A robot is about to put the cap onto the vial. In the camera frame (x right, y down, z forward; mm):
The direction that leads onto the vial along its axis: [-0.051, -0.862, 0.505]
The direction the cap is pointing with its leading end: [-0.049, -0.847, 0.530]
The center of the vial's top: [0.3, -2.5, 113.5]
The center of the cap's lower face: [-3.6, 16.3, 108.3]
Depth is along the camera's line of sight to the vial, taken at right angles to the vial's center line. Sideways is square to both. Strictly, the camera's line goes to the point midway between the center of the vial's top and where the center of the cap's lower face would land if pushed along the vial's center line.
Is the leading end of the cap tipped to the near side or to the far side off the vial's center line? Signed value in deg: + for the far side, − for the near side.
2
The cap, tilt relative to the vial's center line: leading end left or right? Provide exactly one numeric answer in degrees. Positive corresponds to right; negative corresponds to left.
0
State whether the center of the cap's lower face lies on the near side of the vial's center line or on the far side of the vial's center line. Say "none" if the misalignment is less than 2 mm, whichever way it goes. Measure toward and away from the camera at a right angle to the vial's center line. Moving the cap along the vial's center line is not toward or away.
far side
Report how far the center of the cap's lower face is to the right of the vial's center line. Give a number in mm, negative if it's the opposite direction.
-4.9
